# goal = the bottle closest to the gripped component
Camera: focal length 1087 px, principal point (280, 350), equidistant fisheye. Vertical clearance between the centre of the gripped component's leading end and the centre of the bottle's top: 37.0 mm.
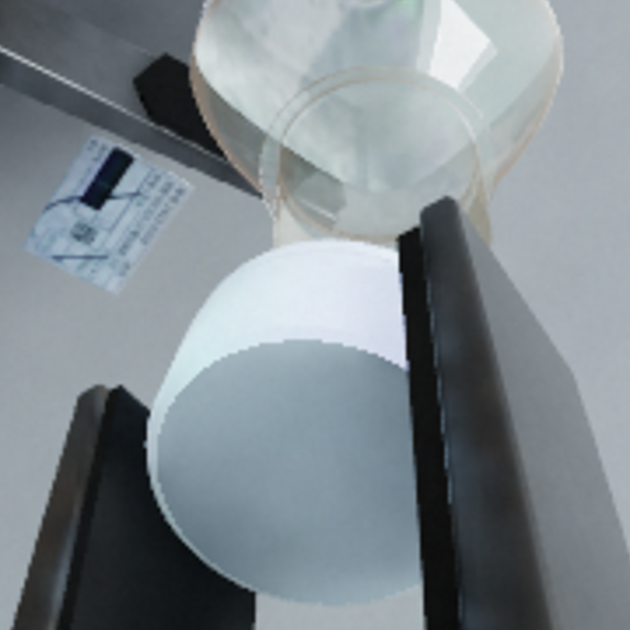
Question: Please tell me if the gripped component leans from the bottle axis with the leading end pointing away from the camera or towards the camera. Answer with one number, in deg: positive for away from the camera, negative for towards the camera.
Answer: 13

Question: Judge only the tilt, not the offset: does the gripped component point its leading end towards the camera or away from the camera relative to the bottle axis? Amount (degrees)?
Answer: away, 13 degrees

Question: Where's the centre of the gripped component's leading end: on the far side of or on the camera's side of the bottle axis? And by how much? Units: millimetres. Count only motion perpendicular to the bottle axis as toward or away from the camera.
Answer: camera's side, 7.2 mm

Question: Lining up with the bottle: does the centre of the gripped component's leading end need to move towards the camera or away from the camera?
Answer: away

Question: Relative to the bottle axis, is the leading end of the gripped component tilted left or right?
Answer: right

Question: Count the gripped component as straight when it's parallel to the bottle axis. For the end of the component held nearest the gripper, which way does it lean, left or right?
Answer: left

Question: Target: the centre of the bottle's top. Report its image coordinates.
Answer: (383, 245)

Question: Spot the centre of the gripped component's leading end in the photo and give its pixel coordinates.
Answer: (339, 382)

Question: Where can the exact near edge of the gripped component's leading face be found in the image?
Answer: (337, 239)

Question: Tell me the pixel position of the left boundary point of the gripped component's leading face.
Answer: (188, 377)

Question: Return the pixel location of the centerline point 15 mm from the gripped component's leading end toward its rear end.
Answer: (321, 453)

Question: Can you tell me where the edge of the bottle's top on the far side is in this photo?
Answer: (384, 328)

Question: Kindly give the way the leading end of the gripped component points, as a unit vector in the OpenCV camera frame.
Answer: [0.17, -0.49, 0.86]

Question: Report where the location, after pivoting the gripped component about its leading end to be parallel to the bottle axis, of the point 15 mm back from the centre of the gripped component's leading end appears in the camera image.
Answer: (339, 476)

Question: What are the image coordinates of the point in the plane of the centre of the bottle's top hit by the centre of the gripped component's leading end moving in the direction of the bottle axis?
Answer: (338, 207)
